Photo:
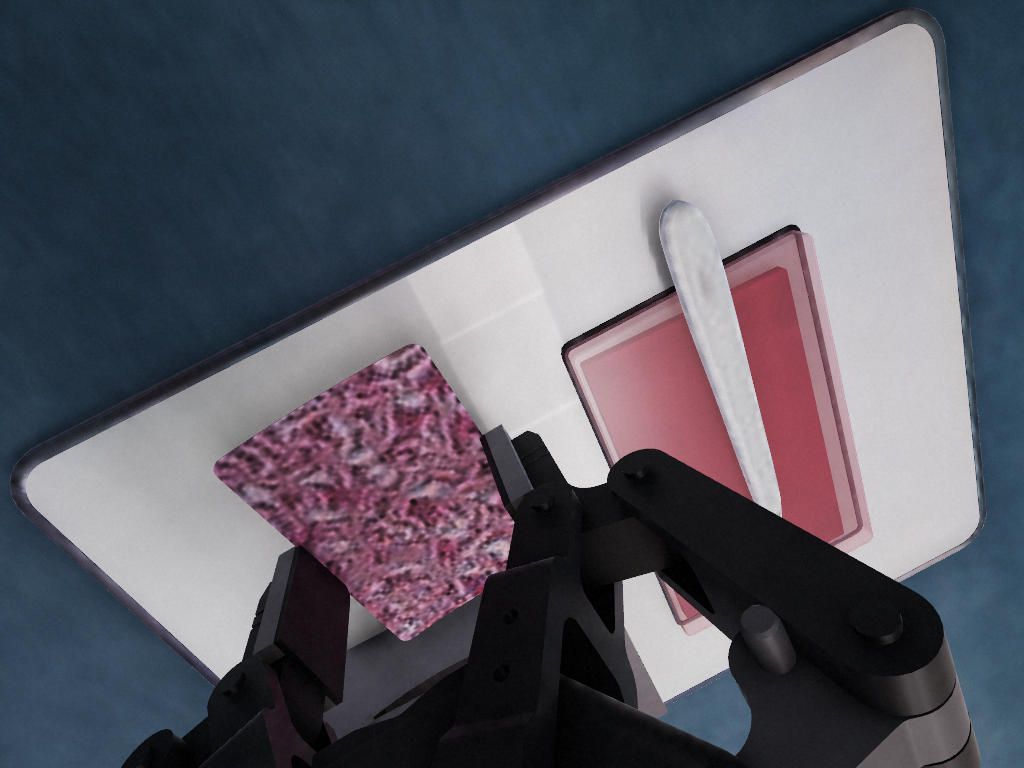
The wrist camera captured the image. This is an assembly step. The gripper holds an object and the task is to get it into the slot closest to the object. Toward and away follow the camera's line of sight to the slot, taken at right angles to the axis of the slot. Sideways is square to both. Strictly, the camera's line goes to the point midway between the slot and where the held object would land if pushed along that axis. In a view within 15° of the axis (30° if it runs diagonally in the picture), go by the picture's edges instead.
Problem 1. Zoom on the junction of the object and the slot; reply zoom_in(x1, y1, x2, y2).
zoom_in(210, 178, 800, 768)
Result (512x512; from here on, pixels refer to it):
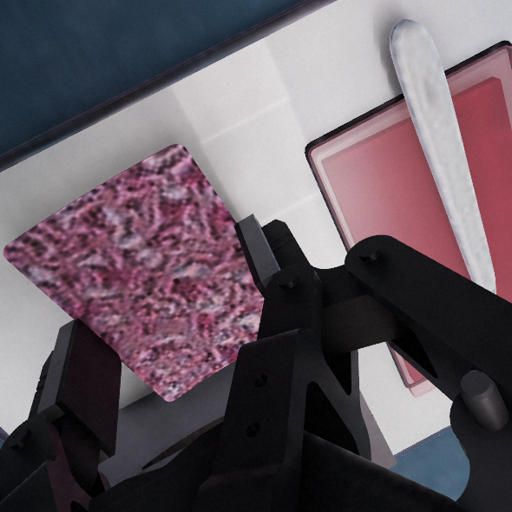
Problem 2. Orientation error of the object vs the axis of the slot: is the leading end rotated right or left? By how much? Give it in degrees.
Right, 6°
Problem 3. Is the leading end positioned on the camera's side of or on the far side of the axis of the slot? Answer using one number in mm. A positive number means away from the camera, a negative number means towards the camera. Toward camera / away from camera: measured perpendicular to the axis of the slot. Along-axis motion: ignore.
0.5
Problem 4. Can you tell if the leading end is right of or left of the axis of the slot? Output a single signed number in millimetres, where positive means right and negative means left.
18.9
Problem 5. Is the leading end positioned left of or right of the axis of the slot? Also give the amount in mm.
Right, 18.9 mm
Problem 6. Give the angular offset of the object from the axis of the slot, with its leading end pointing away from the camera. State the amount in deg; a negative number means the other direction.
6
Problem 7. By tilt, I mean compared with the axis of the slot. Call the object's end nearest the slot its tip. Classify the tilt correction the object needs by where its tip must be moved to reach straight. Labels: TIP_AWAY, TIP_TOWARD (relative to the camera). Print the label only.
TIP_TOWARD
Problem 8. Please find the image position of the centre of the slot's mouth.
(213, 426)
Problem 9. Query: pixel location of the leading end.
(236, 362)
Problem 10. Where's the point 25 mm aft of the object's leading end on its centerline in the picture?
(201, 322)
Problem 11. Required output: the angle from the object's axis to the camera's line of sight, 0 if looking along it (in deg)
42°
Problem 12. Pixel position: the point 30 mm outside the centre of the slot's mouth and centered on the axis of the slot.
(172, 372)
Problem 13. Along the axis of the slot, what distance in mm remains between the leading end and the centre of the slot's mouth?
15.6 mm
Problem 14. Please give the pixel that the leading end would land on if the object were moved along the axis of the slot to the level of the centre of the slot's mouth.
(255, 389)
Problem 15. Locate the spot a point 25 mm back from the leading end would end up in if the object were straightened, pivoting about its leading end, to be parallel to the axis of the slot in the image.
(204, 313)
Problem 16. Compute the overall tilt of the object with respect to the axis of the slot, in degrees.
8°
